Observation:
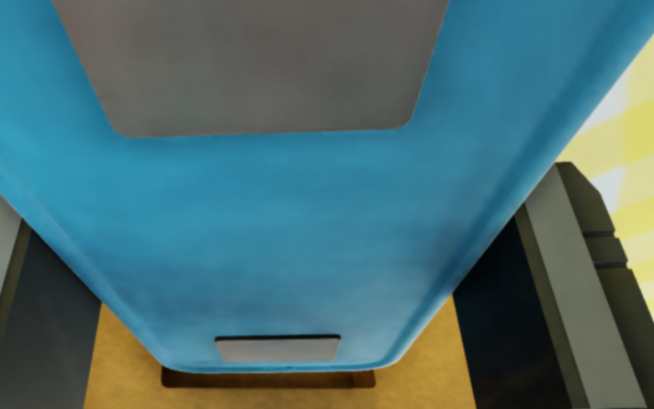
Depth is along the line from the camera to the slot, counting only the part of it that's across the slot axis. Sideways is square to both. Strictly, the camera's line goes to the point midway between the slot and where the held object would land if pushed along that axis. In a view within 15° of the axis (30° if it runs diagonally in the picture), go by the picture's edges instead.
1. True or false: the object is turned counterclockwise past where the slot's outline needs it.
False

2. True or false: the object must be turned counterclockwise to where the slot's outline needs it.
True

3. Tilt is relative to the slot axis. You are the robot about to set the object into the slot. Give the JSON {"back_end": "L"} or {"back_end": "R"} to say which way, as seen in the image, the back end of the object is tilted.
{"back_end": "L"}

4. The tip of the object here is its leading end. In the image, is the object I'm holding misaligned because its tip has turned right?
Yes

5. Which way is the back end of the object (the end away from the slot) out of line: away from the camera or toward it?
Toward it

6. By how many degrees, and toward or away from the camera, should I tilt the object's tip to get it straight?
11.4 degrees, toward the camera.
